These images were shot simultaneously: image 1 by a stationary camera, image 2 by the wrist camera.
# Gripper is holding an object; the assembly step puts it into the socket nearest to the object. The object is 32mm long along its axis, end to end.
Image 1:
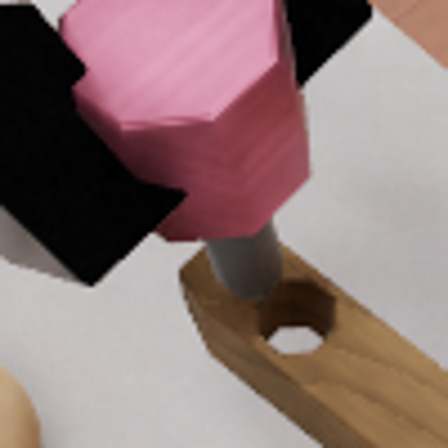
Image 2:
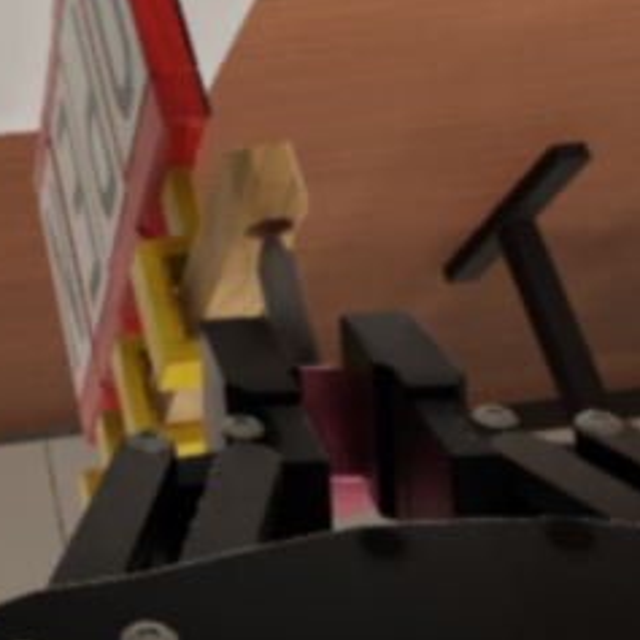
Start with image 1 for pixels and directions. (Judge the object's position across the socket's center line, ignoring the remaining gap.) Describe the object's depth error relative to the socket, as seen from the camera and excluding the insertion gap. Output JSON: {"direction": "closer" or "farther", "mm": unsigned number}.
{"direction": "farther", "mm": 1.3}
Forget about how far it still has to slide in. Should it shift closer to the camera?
Yes
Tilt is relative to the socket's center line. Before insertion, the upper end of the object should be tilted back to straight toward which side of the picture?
Right
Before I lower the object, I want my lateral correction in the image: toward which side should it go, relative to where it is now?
The right.
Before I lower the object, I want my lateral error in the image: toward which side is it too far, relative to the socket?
The left.
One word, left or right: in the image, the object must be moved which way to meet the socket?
right
